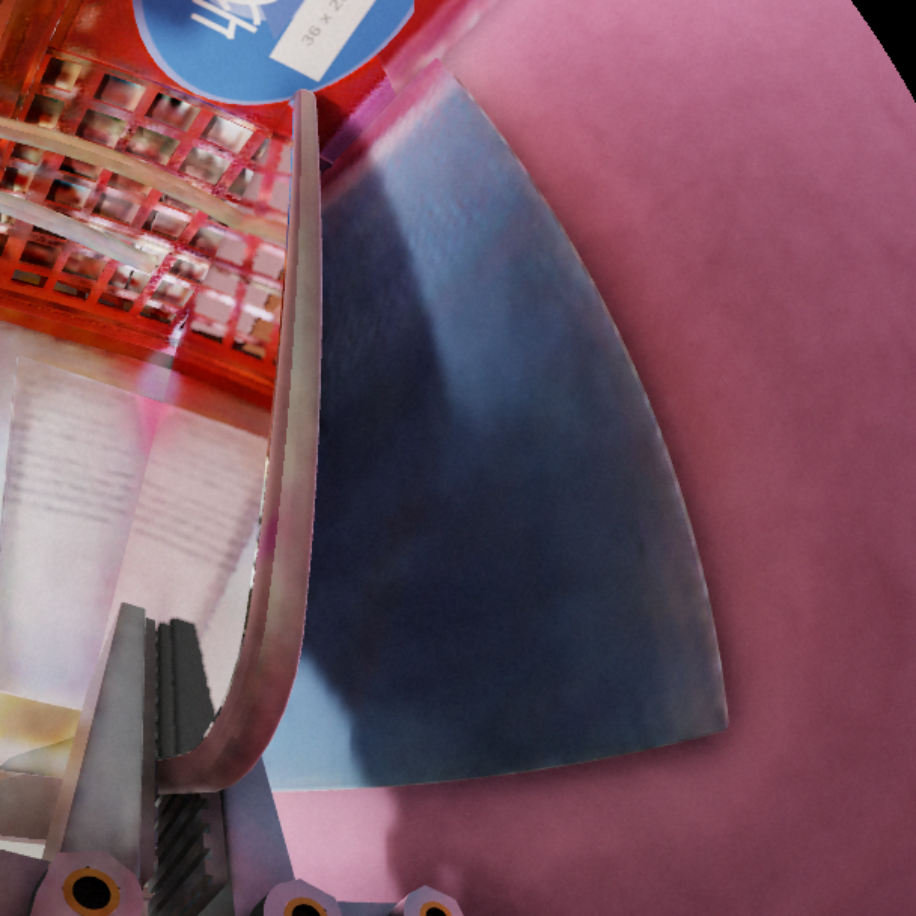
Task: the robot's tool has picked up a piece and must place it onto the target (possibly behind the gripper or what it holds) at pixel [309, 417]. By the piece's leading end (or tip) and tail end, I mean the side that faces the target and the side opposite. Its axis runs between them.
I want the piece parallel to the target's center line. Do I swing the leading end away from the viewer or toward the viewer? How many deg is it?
away, 13°
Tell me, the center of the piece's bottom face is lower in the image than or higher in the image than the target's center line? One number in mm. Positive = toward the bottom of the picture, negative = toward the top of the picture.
8.3
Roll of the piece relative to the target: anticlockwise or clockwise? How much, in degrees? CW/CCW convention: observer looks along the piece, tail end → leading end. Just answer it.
anticlockwise, 1°
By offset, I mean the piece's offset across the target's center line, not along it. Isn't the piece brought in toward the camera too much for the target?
No
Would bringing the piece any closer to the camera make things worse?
No
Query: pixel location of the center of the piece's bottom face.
(213, 412)
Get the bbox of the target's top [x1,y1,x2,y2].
[147, 50, 728, 787]
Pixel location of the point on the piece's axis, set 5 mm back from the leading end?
(195, 405)
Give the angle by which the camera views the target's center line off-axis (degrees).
57°
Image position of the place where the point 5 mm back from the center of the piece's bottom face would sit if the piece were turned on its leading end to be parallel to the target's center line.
(196, 405)
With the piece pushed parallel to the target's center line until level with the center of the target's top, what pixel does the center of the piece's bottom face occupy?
(285, 440)
